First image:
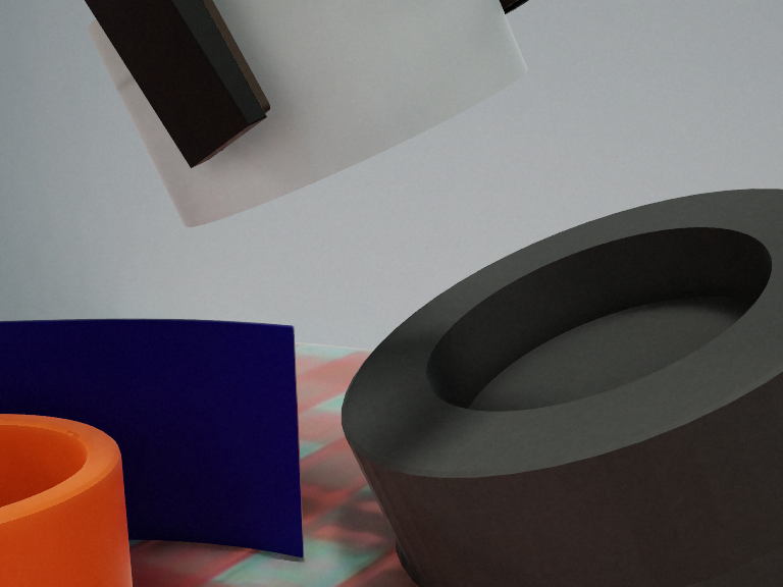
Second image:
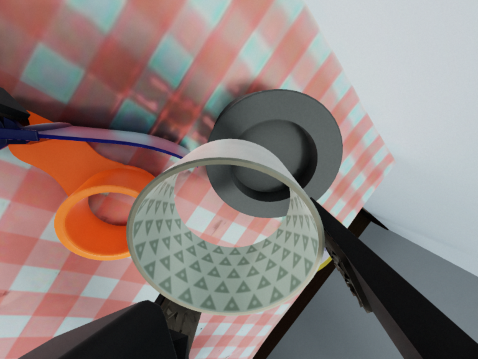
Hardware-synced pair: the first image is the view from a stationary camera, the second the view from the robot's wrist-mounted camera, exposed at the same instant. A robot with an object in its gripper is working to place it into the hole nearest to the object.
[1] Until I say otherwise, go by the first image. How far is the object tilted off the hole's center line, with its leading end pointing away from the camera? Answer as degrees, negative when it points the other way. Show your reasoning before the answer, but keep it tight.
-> If it were straight, the object would be seen about 80° from end-on
It's seen about 86° from end-on
Its back end leans 86 - 80 = 6° away from the camera, so its leading end points towards the camera
So: -6
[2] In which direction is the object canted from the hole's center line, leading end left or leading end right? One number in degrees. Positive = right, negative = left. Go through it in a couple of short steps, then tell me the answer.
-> Leading end at x=354, y=145
30 mm back along its center line: x=295, y=15
If it were straight, that would be at x=296, y=14
The difference has a component of 2.2 px left
At about 4.77 px/mm, that's 2.2 / 4.77 = 0.5 mm
Its back end leans asin(0.5 / 30) = 1° that way, so its leading end points right
So: 1
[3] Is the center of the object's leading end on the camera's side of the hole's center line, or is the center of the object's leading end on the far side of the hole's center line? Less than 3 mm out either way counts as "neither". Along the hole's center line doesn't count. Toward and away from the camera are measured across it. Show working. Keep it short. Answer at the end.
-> The first image: leading end at x=354, y=145, hole at x=591, y=311
The second image: leading end at x=231, y=201, hole at x=272, y=165
Let g be the gap along the axis, d the offset away from the first image's camera, and s the offset to the right in the first image
s ≈ -34.5 mm
In the first image it looks 51.4 mm out along the axis: 0.92 g + 0.38 d + 0.03 s = 51.4
In the second image it looks 12.3 mm out along the axis: 0.41 g - 0.77 d + 0.49 s = 12.3
Solving: g = 59.6 mm, d = -6.2 mm
So: Camera's side
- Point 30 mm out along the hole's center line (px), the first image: x=546, y=197
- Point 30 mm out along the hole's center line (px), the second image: x=277, y=179
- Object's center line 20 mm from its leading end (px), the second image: x=229, y=219
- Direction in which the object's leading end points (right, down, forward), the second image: [0.03, -0.36, 0.93]
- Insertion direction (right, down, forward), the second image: [0.03, -0.45, 0.89]
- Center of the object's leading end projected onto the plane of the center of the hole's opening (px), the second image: x=235, y=166
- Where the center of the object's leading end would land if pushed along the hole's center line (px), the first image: x=457, y=377
